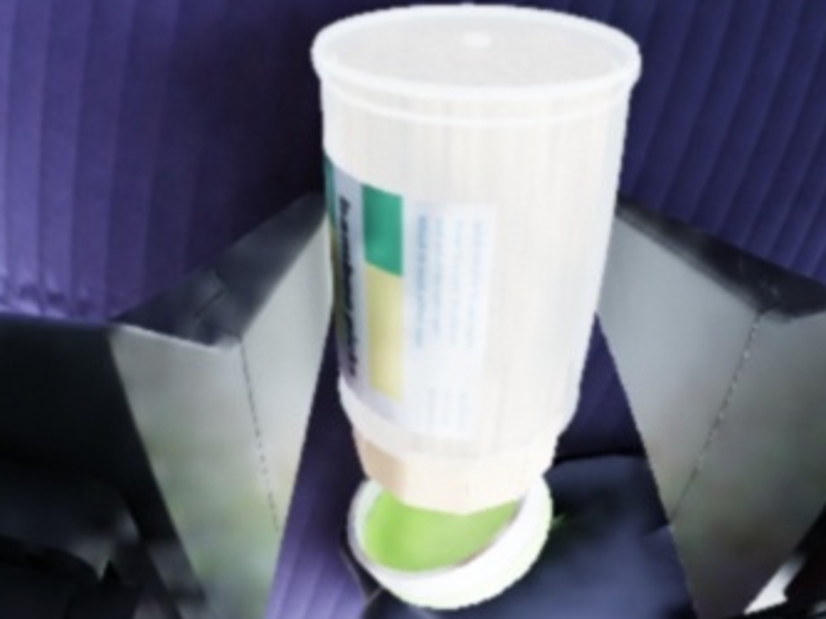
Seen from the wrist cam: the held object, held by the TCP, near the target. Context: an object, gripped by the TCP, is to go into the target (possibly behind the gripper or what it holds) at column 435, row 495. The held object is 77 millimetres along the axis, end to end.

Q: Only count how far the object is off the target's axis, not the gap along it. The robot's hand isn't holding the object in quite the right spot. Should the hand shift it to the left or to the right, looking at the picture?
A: It should shift it to the left.

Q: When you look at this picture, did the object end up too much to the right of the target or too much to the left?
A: right

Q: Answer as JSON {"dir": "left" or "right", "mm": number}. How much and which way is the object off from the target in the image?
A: {"dir": "right", "mm": 10.9}

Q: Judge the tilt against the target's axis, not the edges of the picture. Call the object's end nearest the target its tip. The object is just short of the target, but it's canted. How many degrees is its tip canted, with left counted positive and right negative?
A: +23°

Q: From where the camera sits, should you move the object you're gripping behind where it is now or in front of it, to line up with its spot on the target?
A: Behind

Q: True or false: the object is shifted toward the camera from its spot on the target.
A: True

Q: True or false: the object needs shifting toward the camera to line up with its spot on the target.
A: False

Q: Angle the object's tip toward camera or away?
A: toward
